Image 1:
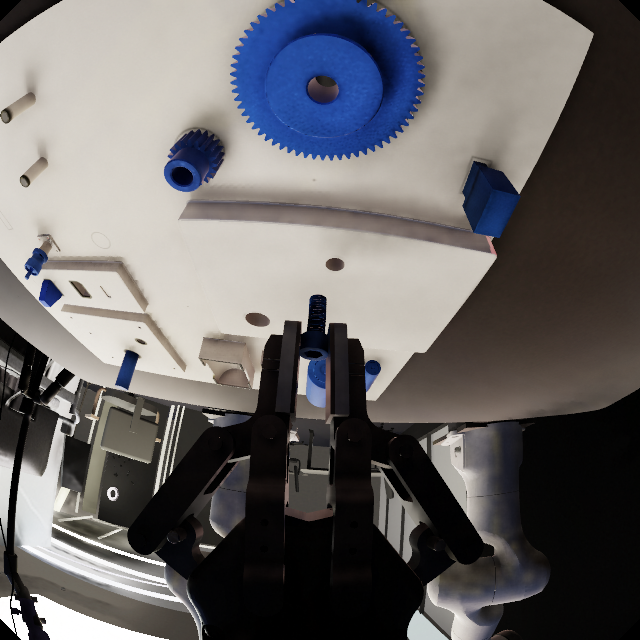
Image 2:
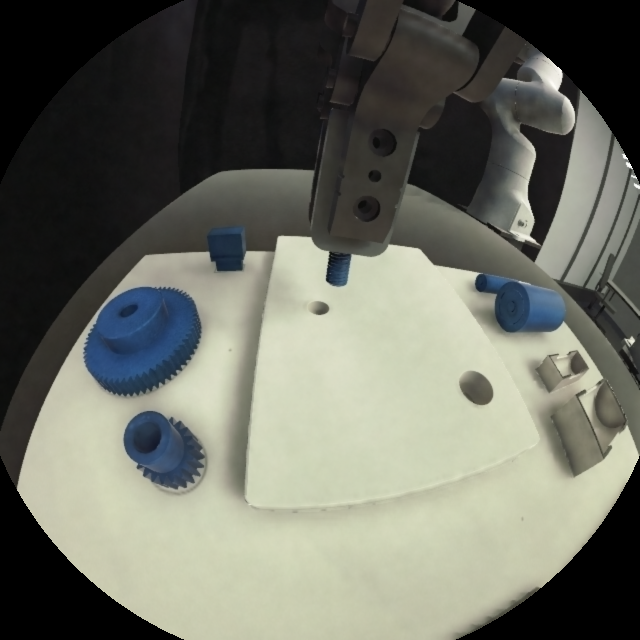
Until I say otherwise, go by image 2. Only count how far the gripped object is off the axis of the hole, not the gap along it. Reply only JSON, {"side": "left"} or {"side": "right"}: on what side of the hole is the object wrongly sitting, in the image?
{"side": "right"}
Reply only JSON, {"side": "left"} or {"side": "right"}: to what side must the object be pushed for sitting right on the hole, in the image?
{"side": "left"}
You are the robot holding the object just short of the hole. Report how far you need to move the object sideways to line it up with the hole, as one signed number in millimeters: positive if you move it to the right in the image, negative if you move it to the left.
-5.5 mm
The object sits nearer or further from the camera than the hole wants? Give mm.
Nearer, 5.6 mm.
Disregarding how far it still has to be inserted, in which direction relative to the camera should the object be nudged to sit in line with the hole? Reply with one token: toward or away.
away
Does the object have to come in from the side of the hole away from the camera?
No
